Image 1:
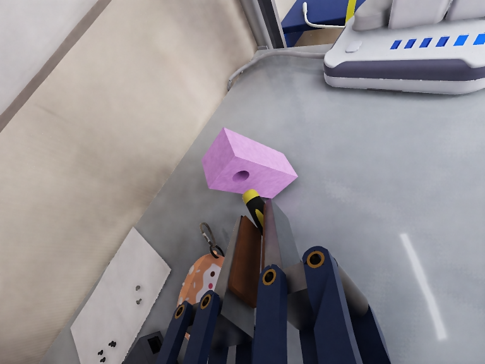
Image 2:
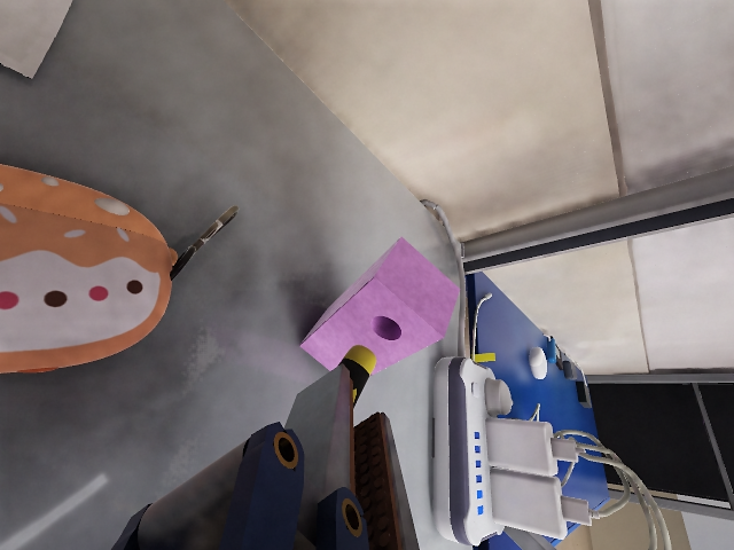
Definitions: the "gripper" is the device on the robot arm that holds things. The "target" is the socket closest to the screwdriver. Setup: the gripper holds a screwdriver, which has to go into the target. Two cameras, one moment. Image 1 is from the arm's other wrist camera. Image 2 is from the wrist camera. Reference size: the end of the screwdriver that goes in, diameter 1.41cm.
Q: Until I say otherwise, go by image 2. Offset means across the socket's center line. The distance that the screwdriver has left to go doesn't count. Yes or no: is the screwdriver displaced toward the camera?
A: No
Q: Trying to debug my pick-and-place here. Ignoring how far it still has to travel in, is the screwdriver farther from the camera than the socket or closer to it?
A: Farther
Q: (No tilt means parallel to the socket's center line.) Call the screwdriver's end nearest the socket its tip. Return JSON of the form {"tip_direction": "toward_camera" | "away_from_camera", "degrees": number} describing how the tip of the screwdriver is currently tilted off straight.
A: {"tip_direction": "toward_camera", "degrees": 14}
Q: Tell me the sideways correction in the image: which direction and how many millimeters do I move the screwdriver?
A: Right, 2.9 mm
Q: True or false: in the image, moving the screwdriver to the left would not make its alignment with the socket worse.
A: False
